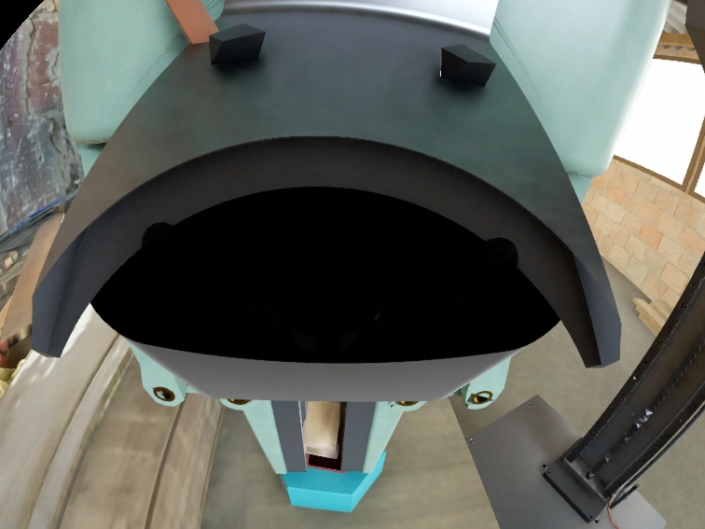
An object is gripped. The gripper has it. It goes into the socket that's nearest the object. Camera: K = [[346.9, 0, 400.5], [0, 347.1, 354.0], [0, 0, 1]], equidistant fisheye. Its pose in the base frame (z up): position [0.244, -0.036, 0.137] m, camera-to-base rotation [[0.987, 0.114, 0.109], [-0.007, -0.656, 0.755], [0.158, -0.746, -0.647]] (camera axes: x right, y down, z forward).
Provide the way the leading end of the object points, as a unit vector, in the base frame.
[-0.04, 0.21, -0.98]
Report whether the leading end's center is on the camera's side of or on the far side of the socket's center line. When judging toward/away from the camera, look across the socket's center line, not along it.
far side
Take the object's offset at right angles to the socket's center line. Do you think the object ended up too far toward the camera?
No
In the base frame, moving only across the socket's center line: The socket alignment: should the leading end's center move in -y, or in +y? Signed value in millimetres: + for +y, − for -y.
-3.7
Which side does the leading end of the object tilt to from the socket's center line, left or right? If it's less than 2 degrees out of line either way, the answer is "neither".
neither
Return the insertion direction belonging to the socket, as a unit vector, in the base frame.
[0.00, 0.00, -1.00]
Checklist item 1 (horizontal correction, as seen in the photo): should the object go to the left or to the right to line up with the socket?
Right
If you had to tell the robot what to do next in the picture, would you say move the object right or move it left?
I'd say move it right.
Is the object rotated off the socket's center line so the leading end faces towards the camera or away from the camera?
away
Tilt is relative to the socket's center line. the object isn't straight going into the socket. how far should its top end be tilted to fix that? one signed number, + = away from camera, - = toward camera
+12°
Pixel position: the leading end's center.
(321, 433)
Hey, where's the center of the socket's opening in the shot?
(326, 445)
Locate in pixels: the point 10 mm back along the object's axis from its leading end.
(321, 423)
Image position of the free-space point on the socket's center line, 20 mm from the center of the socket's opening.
(325, 415)
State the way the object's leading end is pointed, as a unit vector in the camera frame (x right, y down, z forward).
[-0.19, 0.59, 0.79]
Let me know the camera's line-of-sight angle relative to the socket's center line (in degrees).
33 degrees
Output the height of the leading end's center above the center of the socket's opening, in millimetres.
2.5 mm
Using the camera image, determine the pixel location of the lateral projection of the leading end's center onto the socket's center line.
(326, 441)
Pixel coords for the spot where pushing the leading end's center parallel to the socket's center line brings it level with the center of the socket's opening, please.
(322, 437)
